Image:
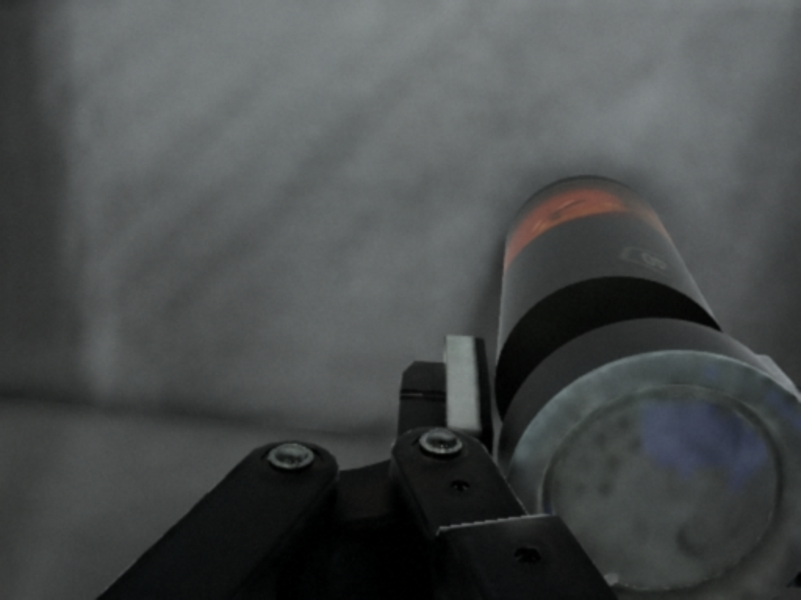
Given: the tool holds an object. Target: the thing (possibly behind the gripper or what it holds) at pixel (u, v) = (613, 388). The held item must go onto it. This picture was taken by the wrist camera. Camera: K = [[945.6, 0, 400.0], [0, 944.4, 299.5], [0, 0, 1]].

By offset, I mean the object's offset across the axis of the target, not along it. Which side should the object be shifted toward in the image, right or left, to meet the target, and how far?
Left, 2 mm

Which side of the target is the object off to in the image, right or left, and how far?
Right, 2 mm

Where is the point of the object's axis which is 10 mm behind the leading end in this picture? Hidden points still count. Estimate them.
(661, 493)

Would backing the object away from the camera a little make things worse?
No

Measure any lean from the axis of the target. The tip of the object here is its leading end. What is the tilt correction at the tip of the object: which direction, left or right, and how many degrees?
Right, 6°

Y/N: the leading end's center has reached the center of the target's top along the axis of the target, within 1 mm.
No

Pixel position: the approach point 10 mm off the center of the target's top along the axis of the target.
(619, 415)

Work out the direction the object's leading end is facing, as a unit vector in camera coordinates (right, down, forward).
[0.03, -0.31, 0.95]

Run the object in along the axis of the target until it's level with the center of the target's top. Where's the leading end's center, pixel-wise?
(624, 367)

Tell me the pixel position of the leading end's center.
(644, 456)
